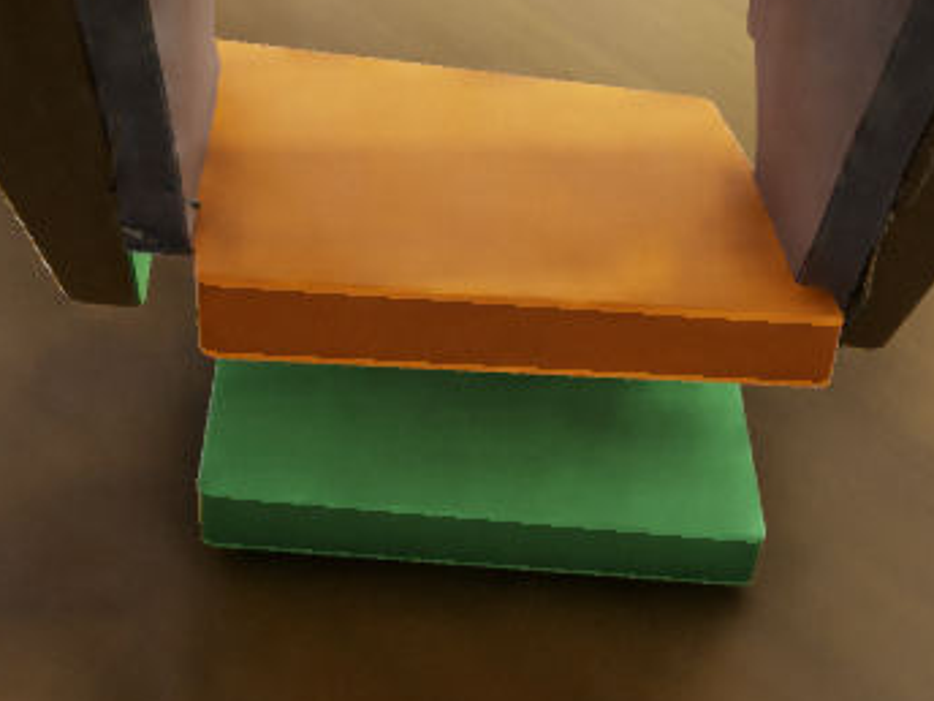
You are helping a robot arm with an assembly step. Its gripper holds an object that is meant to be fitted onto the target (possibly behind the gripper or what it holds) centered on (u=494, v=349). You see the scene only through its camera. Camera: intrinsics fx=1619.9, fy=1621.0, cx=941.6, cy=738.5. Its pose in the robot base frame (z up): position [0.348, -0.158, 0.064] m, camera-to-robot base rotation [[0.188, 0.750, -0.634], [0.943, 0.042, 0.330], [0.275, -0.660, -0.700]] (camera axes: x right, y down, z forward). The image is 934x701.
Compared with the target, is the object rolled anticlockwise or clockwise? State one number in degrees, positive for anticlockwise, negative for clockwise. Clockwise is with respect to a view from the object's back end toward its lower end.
6
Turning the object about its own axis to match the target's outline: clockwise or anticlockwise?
Clockwise
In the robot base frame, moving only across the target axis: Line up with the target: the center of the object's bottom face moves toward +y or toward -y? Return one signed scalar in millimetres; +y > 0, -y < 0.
0.5
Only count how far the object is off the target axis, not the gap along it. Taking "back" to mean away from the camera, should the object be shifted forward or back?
back
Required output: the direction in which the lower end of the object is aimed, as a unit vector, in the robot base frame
[0.15, 0.02, -0.99]
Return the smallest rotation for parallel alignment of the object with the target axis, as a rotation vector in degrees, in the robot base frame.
[-1, 8, 0]
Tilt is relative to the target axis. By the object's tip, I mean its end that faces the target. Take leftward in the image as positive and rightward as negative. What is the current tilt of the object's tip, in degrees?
-2°
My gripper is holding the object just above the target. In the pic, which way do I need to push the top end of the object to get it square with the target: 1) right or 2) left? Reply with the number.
1
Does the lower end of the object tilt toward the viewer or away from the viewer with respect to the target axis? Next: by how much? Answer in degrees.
Toward, 8°
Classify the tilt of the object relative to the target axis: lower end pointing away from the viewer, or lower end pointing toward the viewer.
Toward
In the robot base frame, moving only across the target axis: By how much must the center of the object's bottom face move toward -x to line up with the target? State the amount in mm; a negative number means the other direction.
2.7
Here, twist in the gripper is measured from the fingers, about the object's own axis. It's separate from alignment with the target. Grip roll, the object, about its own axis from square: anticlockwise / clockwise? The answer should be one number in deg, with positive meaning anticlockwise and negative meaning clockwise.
5
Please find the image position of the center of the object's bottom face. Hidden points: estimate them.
(497, 241)
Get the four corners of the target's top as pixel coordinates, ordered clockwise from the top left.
(243, 176), (717, 245), (770, 539), (192, 490)
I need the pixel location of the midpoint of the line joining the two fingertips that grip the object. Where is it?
(501, 229)
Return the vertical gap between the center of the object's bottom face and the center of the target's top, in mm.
7.8 mm
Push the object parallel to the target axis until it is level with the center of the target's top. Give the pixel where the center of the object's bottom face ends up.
(484, 382)
